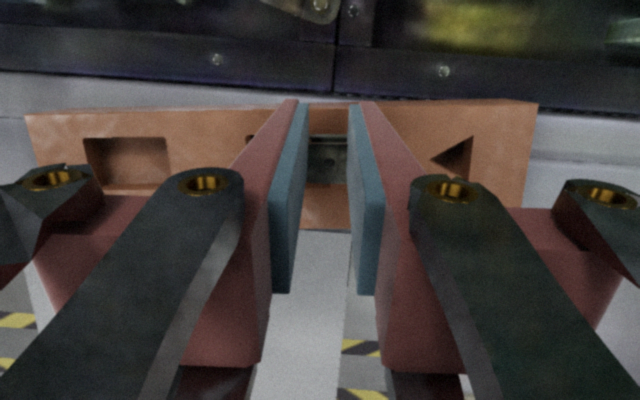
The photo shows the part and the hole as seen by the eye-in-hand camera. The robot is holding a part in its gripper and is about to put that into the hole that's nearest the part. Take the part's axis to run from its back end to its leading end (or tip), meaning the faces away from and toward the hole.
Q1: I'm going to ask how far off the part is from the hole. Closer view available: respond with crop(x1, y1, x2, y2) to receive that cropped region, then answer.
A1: crop(150, 0, 450, 300)
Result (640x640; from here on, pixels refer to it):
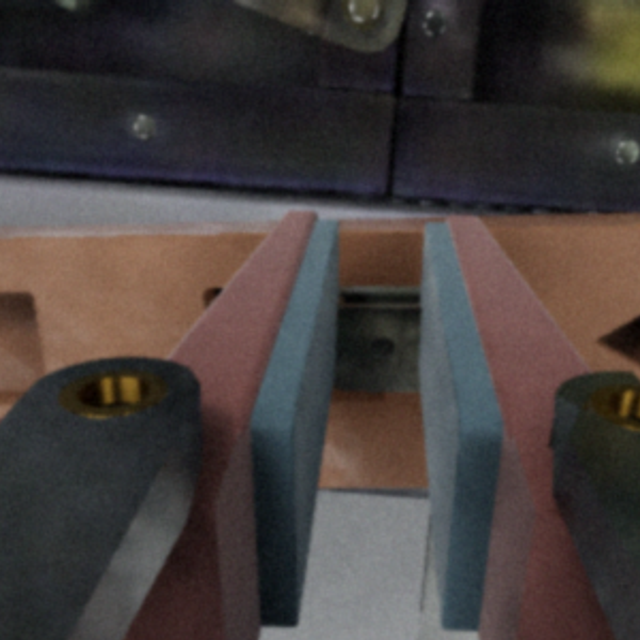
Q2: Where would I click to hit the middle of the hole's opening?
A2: (297, 345)
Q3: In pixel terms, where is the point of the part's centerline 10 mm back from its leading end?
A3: (363, 344)
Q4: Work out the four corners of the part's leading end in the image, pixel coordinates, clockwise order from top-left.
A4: (288, 285), (440, 286), (437, 367), (291, 365)
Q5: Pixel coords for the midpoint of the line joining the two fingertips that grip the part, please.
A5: (379, 293)
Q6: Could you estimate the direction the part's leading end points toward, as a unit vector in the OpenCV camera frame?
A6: [0.02, -0.37, 0.93]
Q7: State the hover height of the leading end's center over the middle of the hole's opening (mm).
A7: 2
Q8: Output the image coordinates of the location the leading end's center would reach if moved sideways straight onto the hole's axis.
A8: (295, 349)
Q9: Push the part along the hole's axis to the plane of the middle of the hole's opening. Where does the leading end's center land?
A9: (365, 323)
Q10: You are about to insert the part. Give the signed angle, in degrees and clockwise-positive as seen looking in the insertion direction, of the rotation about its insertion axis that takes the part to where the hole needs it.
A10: -2°
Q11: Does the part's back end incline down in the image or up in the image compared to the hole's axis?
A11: Down
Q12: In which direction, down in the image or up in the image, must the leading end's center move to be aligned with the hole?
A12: Down
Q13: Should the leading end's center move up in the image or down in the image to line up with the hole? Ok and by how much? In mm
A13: 4 mm down
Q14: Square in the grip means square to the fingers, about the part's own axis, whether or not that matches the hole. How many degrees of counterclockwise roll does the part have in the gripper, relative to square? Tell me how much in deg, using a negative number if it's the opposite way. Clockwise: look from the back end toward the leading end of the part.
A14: 1
